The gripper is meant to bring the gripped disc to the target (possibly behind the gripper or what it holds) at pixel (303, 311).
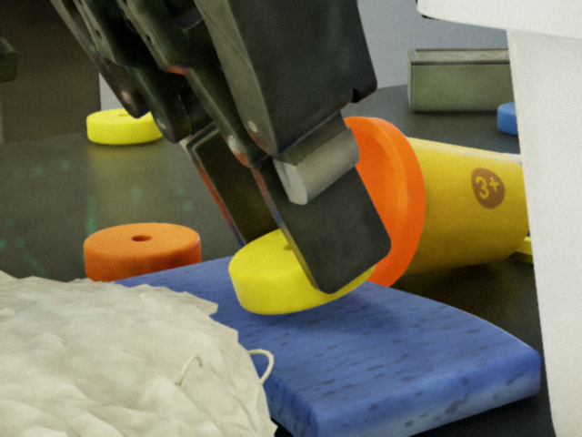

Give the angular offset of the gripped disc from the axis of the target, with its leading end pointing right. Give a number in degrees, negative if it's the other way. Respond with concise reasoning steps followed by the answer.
Leading end at [308, 283]
10 mm back along its center line: [296, 247]
If it were straight, that would be at [307, 245]
The difference has a component of 10.7 px left
At about 3.98 px/mm, that's 10.7 / 3.98 = 2.7 mm
Its rear end leans asin(2.7 / 10) = 16° that way, so its leading end points right
Final answer: +16

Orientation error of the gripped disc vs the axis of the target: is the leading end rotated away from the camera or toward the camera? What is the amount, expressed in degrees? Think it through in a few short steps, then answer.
Leading end at [308, 283]
10 mm back along its center line: [296, 247]
If it were straight, that would be at [307, 245]
The difference has a component of 0.4 px toward the camera
At about 1.19 px/mm, that's 0.4 / 1.19 = 0.3 mm
Its rear end leans asin(0.3 / 10) = 2° that way, so its leading end points away from the camera
Final answer: Away, 2°

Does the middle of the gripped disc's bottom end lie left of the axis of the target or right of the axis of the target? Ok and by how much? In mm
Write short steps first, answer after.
Leading end at [308, 283], target at [303, 311]
Gap along the axis ≈ 7.3 mm
Pushed straight on, it lands at [308, 310]
Its miss has a component of 5.1 px right
Scale that way ≈ 3.92 px/mm
Offset = 5.1 / 3.92 = 1.3 mm
Final answer: Right, 1.3 mm
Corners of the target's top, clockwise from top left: [91, 283], [288, 239], [553, 344], [327, 421]
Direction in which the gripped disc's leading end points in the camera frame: [0.29, 0.91, 0.30]
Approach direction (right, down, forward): [0.02, 0.96, 0.28]
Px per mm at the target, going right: 3.9
